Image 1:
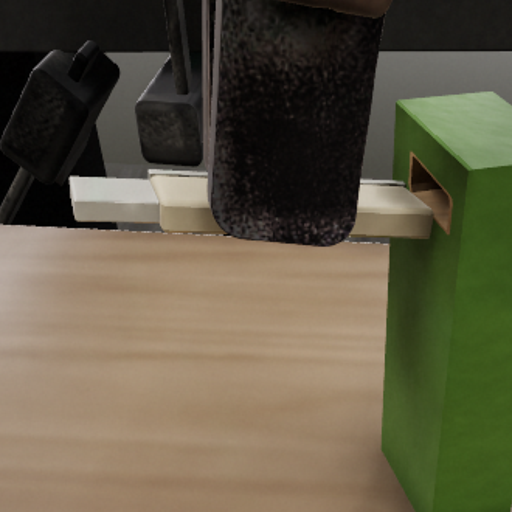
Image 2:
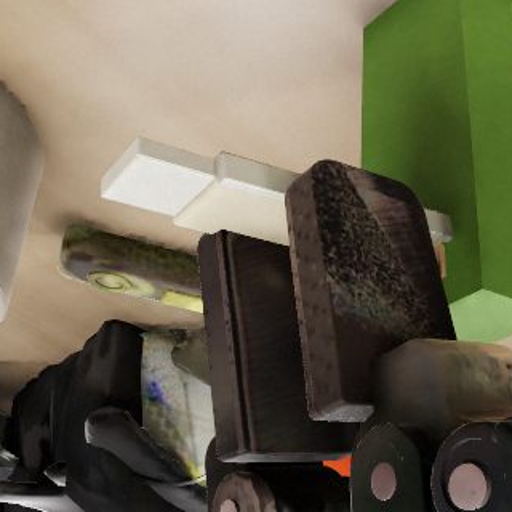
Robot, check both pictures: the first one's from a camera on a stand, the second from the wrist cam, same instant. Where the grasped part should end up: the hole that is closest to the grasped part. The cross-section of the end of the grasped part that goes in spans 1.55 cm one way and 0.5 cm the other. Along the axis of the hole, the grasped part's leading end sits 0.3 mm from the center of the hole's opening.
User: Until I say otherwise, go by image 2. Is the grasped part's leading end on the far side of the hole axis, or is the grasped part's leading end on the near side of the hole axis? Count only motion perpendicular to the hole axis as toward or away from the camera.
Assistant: near side

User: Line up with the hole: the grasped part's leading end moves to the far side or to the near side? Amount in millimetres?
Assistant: far side, 1 mm

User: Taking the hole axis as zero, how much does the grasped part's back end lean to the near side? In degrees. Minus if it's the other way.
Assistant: 5

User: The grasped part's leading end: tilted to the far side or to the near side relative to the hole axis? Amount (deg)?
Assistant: far side, 5 deg

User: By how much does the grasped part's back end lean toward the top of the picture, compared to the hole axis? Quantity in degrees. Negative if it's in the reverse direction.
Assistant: -7

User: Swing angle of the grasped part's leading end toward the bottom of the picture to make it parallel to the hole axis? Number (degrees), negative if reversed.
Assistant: 7

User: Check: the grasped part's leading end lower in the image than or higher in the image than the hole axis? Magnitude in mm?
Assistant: higher, 6 mm

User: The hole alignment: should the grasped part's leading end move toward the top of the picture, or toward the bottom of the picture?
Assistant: down

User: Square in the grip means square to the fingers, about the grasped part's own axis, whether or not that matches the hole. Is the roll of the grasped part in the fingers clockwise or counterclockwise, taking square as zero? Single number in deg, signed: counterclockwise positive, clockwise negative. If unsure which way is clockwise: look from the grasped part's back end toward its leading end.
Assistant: 1

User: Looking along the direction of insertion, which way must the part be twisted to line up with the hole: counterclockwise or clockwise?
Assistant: clockwise

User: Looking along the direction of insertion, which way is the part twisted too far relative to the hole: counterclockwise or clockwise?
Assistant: counterclockwise
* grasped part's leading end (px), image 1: [417, 209]
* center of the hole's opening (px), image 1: [429, 192]
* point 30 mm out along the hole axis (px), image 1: [248, 214]
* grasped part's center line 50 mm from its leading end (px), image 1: [111, 199]
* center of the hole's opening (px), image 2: [407, 277]
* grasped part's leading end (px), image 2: [421, 245]
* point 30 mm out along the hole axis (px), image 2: [258, 221]
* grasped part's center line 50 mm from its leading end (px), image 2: [155, 178]
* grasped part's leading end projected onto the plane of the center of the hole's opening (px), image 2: [422, 246]
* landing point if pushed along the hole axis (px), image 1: [418, 208]
